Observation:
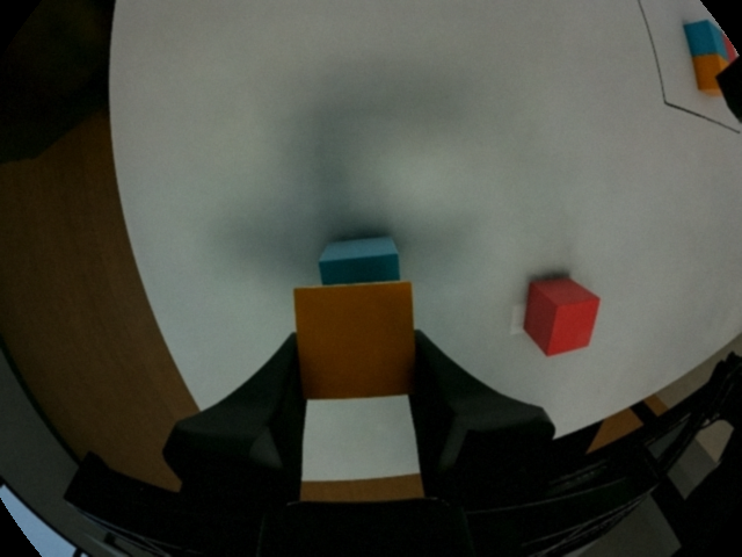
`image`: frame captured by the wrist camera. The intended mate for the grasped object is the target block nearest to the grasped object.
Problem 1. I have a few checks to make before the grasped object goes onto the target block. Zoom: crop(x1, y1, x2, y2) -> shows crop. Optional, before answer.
crop(230, 220, 480, 470)
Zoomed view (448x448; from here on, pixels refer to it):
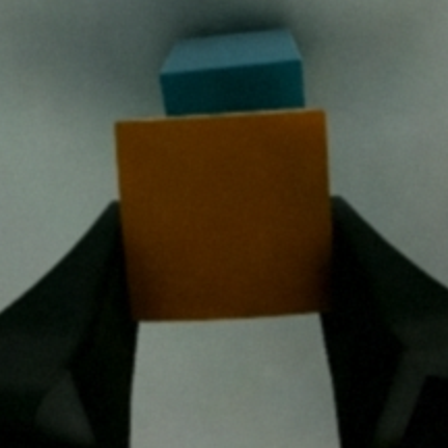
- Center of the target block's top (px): (237, 133)
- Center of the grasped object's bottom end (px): (228, 189)
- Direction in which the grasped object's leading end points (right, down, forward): [-0.03, 0.01, 1.00]
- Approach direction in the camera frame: [-0.03, -0.35, 0.93]
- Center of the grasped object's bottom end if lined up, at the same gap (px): (237, 165)
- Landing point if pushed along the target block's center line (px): (229, 155)

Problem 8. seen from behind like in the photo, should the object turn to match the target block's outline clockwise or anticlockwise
anticlockwise

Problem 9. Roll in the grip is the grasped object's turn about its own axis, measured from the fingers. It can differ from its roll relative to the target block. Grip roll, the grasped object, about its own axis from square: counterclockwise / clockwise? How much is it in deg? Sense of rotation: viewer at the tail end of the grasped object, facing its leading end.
3° counterclockwise

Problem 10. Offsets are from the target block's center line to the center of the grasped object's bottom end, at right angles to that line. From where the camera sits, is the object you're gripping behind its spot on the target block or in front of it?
Behind

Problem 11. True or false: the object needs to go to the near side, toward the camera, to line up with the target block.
True

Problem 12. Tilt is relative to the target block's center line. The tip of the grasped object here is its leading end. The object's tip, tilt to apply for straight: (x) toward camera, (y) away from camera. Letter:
x

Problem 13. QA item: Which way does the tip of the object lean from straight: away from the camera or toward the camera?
The tip leans 21° away from the camera.

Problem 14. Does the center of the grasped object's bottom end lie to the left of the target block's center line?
Yes

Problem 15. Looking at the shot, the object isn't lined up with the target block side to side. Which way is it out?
Left
